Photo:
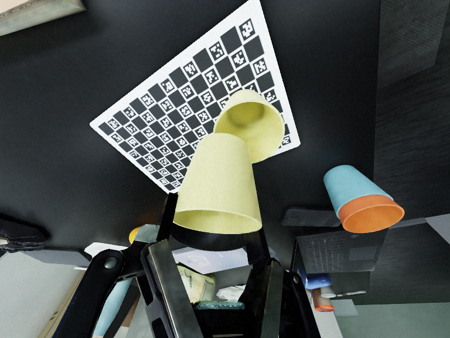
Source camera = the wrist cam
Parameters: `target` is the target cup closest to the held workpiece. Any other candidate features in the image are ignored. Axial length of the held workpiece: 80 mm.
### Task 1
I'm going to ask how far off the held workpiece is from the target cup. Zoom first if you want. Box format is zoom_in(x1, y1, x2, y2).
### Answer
zoom_in(110, 70, 310, 270)
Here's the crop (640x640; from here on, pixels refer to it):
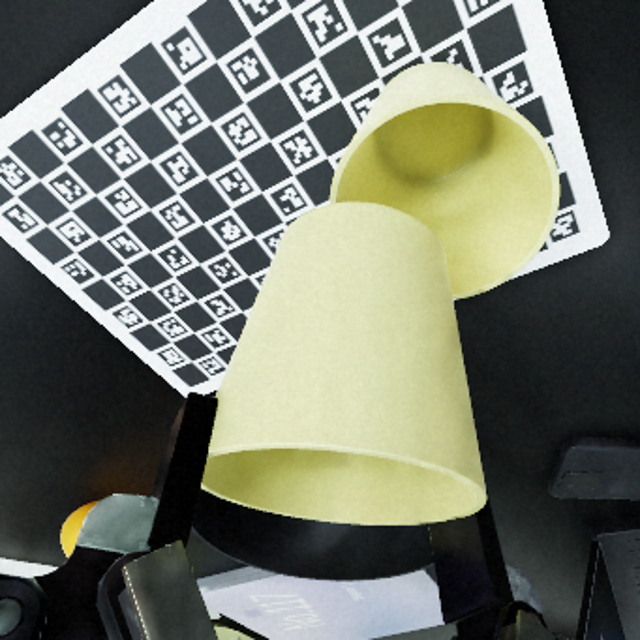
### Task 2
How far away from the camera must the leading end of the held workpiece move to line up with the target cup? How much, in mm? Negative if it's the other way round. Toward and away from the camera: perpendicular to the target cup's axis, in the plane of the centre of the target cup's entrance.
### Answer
-12.9
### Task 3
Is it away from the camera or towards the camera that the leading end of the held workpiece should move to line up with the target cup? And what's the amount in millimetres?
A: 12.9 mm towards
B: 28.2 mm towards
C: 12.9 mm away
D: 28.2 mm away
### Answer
A
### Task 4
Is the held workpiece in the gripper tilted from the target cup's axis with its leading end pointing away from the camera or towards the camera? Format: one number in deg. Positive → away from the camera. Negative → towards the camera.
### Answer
-17
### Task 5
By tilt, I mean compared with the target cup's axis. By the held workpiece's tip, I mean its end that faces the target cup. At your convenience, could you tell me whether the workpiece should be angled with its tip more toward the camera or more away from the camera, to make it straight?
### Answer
Away
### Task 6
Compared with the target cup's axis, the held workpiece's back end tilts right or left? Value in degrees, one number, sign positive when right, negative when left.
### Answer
-3
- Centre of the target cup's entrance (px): (442, 212)
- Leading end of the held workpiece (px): (362, 259)
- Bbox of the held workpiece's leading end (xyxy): [281, 199, 445, 305]
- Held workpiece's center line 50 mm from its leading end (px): (347, 389)
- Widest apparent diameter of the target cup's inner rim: 218 px
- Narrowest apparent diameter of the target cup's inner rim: 190 px
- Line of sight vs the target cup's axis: 29 deg
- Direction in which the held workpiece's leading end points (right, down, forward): [0.08, -0.84, 0.54]
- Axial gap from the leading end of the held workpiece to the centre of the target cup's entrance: 8.9 mm
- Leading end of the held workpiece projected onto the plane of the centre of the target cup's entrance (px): (364, 245)
